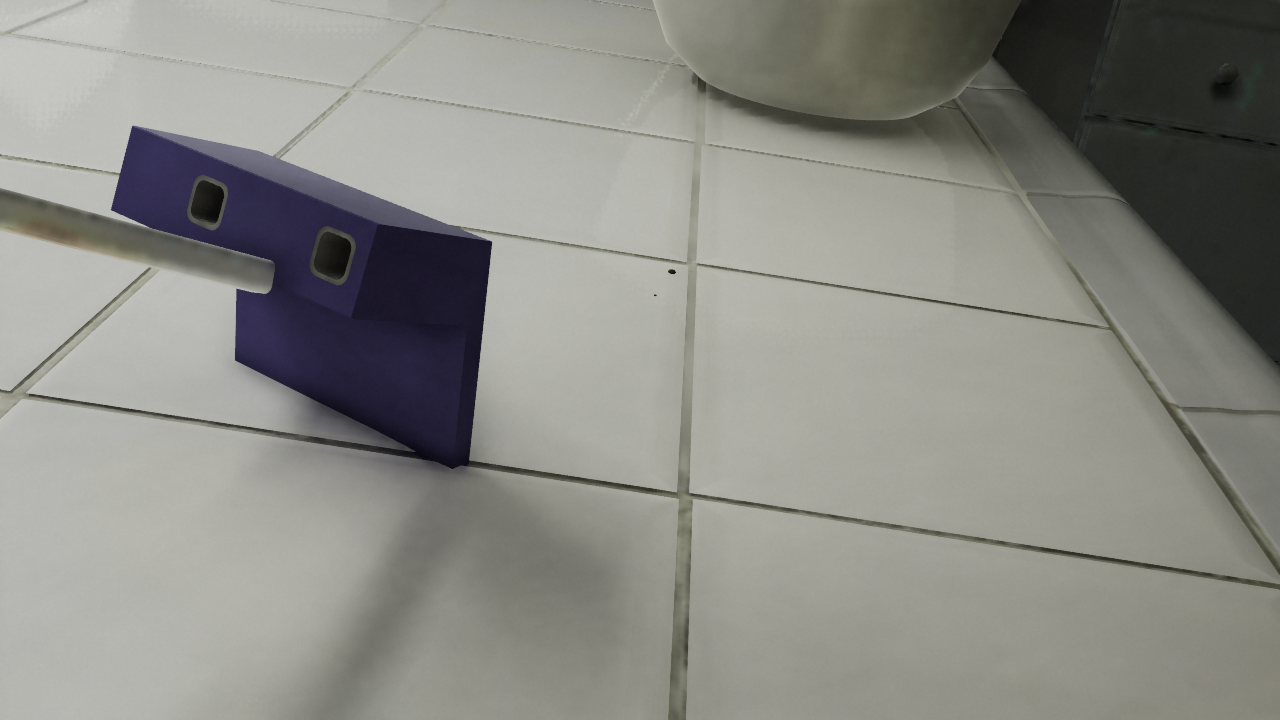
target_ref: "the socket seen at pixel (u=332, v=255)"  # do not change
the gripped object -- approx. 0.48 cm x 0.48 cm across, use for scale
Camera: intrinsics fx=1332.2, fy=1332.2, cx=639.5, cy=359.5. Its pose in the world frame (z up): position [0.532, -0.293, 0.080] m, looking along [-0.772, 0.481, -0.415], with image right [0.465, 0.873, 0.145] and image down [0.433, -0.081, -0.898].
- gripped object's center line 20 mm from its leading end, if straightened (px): [147, 265]

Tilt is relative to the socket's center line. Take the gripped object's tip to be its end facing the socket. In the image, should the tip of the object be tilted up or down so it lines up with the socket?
up

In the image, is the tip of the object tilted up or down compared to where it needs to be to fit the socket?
down
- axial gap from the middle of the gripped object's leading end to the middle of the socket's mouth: 2.7 mm
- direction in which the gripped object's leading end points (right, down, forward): [0.44, 0.12, 0.89]

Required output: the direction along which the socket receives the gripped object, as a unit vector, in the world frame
[-0.45, 0.84, -0.31]

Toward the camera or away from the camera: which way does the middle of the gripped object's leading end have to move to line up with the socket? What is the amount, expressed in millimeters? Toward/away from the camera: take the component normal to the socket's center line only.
10.5 mm toward

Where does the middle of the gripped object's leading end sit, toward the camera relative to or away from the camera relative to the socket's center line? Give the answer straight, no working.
away
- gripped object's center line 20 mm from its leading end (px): [152, 248]

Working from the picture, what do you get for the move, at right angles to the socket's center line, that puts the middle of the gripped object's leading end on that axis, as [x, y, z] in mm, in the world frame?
[7.2, 6.1, 6.0]
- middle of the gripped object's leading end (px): [260, 276]

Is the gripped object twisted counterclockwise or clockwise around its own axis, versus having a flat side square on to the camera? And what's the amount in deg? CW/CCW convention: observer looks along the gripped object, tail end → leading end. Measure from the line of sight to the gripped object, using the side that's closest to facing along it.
6° counterclockwise

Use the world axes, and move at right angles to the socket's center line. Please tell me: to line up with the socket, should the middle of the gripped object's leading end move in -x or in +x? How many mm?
7.2 mm +x

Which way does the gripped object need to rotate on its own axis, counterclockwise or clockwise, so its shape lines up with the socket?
clockwise

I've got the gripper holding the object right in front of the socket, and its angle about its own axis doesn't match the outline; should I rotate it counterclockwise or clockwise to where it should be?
Rotate it 13° clockwise.
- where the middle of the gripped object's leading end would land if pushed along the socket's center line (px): [274, 277]

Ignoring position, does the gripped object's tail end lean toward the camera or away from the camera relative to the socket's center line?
toward

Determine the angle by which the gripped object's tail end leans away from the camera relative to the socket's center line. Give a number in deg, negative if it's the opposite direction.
-2
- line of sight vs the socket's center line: 42°
